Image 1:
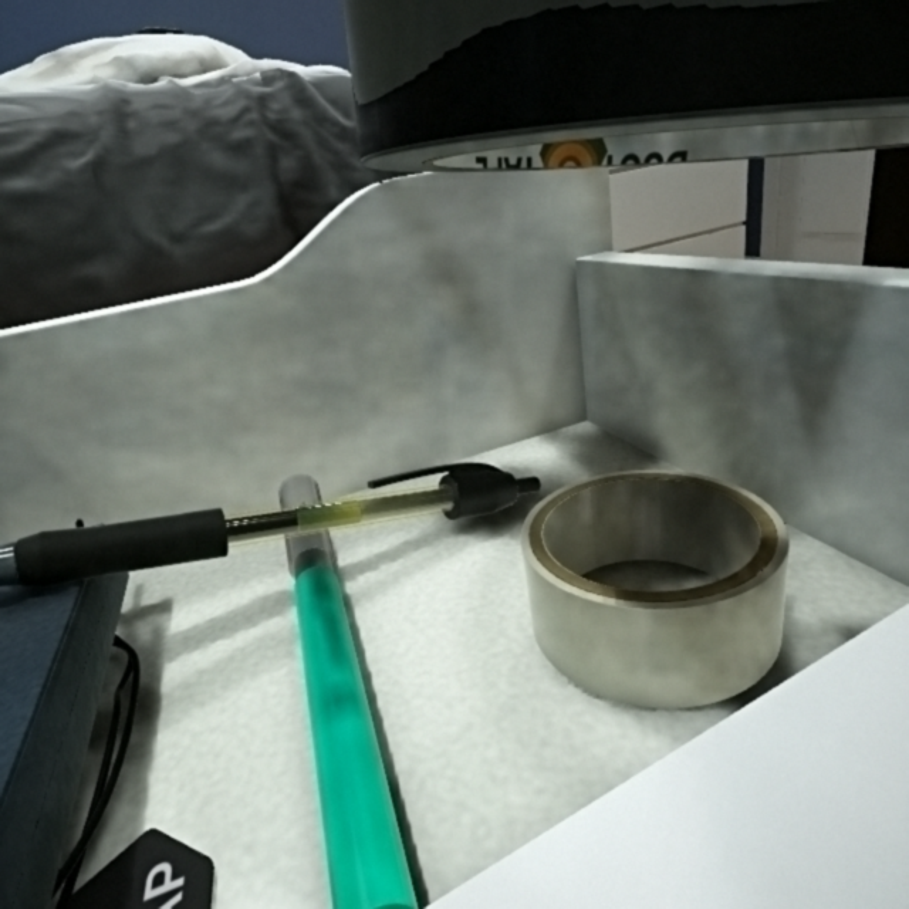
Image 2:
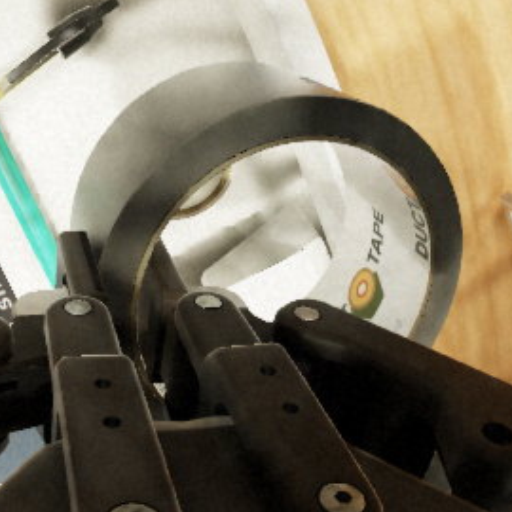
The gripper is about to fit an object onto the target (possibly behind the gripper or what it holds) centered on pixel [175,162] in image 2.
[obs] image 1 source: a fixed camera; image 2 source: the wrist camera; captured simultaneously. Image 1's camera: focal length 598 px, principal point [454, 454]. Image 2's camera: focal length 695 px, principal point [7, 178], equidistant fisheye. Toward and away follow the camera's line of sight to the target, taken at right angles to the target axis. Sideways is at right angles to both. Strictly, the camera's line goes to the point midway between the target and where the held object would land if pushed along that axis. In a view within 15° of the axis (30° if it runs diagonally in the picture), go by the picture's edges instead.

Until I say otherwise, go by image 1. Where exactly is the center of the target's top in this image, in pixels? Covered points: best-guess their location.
[644, 525]
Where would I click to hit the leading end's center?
[687, 157]
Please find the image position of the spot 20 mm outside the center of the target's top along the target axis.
[641, 429]
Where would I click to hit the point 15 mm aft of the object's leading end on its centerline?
[699, 37]
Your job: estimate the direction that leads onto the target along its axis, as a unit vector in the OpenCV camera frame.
[0.16, 0.90, 0.41]
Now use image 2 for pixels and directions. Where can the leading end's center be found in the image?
[231, 223]
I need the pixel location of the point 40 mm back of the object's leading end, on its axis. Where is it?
[281, 283]
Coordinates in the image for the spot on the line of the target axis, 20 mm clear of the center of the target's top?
[182, 180]
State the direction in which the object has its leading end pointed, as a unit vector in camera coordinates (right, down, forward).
[-0.02, -0.31, 0.95]
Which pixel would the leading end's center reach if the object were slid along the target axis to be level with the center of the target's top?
[197, 157]
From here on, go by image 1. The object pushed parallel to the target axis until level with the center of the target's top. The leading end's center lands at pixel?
[688, 516]
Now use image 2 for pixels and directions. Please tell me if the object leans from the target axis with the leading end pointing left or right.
Left
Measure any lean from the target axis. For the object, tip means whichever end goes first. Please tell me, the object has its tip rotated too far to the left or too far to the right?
Too far to the left.
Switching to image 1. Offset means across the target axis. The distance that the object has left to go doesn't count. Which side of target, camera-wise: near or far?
Far.
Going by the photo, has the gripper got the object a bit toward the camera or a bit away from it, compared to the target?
A bit away from the camera, 3.5 mm.
